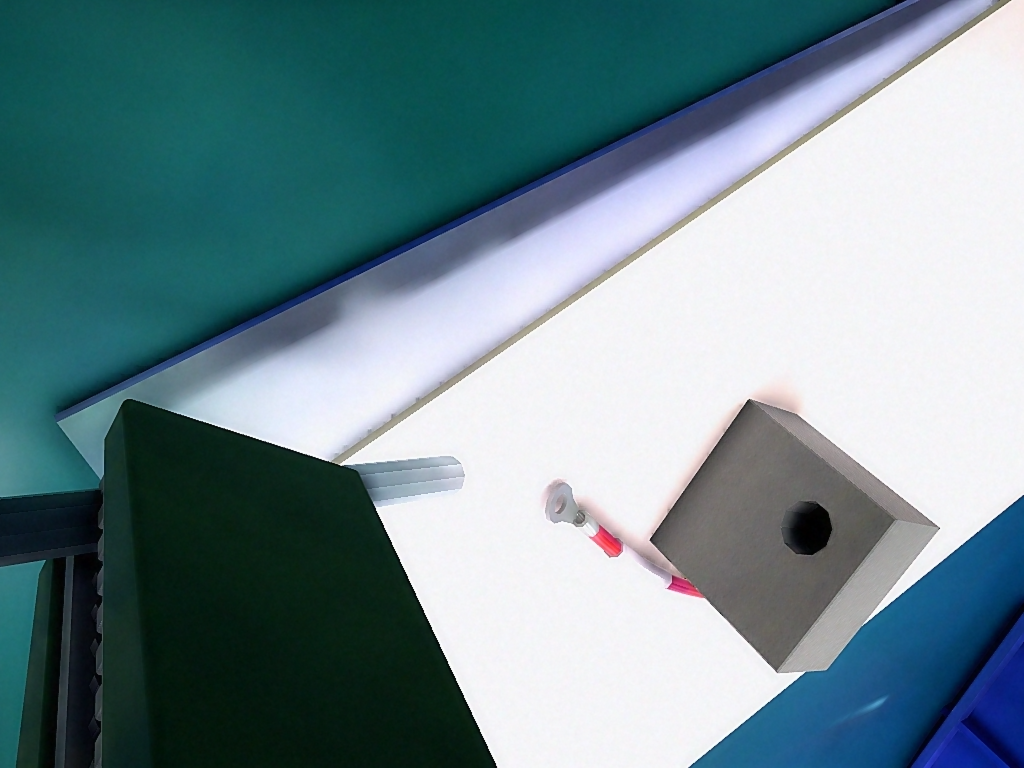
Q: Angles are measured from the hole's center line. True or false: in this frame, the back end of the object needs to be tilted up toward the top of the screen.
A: True

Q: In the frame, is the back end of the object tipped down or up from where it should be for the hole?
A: down

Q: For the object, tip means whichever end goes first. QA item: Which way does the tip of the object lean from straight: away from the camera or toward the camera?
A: The tip leans 14° away from the camera.

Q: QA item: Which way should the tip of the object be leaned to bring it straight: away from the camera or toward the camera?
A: The tip should be leaned 14° toward the camera.

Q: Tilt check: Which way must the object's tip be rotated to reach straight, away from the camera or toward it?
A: The tip must be rotated 14° toward the camera.
